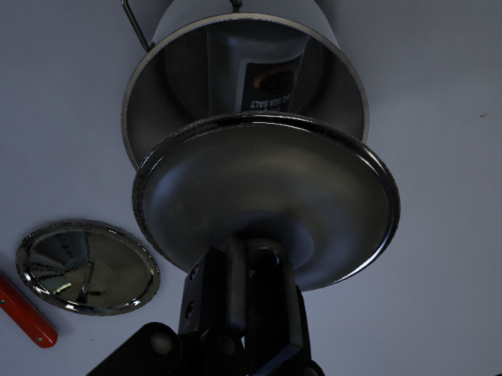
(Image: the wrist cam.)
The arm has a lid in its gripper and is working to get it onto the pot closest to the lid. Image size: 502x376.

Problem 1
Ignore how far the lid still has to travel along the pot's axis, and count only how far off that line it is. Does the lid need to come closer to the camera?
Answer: Yes.
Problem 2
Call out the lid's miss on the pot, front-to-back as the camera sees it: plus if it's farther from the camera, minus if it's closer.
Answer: +18.4 mm
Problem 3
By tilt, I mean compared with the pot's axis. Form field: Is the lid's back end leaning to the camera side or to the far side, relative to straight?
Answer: The back end leans 6° to the far side.
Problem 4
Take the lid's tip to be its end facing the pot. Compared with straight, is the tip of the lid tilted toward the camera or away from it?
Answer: The tip is tilted 6° toward the camera.
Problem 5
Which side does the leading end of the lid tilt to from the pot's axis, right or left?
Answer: right
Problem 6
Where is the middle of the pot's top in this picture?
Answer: [245, 137]
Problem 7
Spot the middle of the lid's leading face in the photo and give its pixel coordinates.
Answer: [263, 219]
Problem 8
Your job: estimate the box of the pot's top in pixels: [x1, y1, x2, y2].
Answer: [120, 12, 368, 226]
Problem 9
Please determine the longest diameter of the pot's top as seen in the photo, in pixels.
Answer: 248
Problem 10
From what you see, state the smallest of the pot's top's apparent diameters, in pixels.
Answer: 212
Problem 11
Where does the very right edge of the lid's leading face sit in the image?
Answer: [397, 224]
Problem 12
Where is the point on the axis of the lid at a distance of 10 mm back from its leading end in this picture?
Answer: [262, 241]
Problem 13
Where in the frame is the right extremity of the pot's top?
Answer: [369, 132]
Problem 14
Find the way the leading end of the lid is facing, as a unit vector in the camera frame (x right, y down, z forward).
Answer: [0.07, -0.70, 0.71]
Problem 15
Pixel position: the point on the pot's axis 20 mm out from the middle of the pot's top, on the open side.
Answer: [245, 168]
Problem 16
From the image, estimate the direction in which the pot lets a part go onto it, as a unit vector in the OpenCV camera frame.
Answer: [-0.02, -0.63, 0.78]
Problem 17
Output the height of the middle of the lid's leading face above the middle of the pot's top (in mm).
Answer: 26.8
